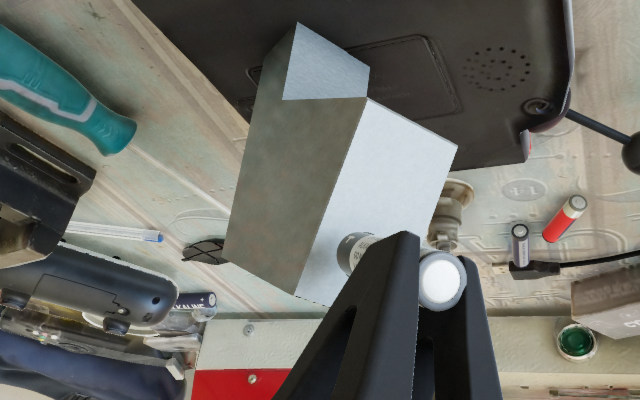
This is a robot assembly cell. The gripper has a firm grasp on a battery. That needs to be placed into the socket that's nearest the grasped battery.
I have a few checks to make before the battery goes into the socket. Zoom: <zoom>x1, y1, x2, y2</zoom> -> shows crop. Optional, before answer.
<zoom>220, 170, 390, 340</zoom>
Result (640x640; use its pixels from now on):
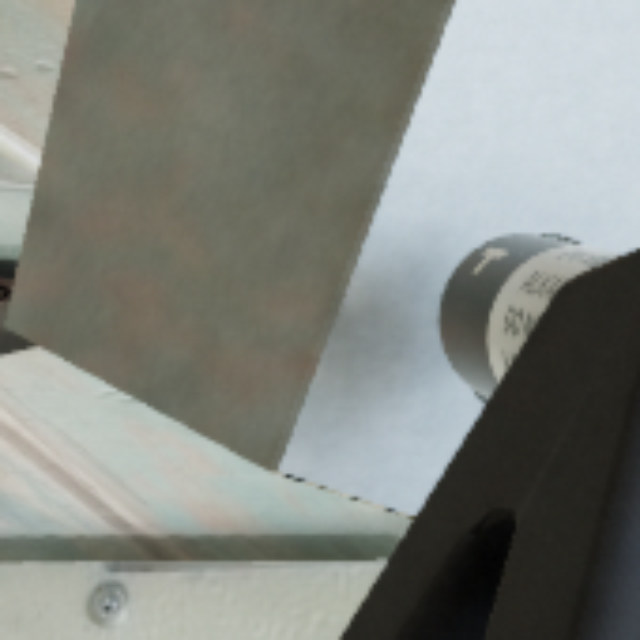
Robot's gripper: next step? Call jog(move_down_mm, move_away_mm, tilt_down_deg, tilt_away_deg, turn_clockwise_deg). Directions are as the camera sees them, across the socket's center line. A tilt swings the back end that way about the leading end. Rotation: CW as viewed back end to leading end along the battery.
jog(0.2, 8.6, 0, 13, 0)
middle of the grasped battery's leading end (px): [509, 314]
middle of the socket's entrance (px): [540, 328]
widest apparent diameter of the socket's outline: 192 px
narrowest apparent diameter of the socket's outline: 160 px
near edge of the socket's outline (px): [463, 301]
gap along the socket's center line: 9 mm
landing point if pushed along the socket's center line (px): [435, 288]
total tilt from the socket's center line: 13°
